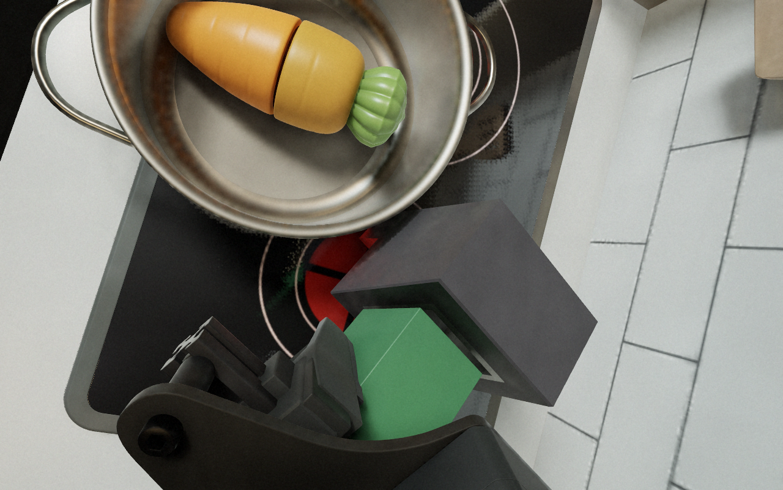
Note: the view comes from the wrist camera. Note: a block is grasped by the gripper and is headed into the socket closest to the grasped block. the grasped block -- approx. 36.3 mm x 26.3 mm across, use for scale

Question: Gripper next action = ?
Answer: Move the block 2.5 mm to the right and 6.3 mm away from the viewer. Then push it straight in.

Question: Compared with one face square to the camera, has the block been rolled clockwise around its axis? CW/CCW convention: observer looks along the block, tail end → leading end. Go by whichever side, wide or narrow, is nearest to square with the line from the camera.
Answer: Yes

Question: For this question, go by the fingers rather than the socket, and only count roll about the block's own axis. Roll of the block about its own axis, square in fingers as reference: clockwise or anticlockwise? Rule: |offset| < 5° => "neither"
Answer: neither

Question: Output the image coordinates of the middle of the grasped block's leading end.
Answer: (417, 338)

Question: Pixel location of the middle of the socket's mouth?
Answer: (426, 340)

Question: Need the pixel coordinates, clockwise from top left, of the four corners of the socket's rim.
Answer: (370, 311), (431, 309), (492, 375), (421, 363)

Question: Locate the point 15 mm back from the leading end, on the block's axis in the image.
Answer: (387, 379)

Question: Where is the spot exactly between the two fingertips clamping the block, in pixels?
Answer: (351, 391)

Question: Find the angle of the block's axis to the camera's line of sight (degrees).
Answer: 72

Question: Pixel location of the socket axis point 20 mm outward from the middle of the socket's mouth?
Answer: (387, 393)

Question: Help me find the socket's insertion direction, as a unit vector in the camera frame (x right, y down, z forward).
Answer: [0.59, -0.68, 0.43]

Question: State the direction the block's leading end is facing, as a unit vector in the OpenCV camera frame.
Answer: [0.60, -0.68, 0.42]

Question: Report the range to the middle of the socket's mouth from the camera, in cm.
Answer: 14.5 cm

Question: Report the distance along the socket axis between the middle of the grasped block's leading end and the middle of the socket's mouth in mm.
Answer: 3.2 mm

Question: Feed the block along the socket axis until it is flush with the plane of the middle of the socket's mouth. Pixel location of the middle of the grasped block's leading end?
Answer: (423, 330)

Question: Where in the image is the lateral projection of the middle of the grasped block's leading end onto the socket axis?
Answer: (420, 348)
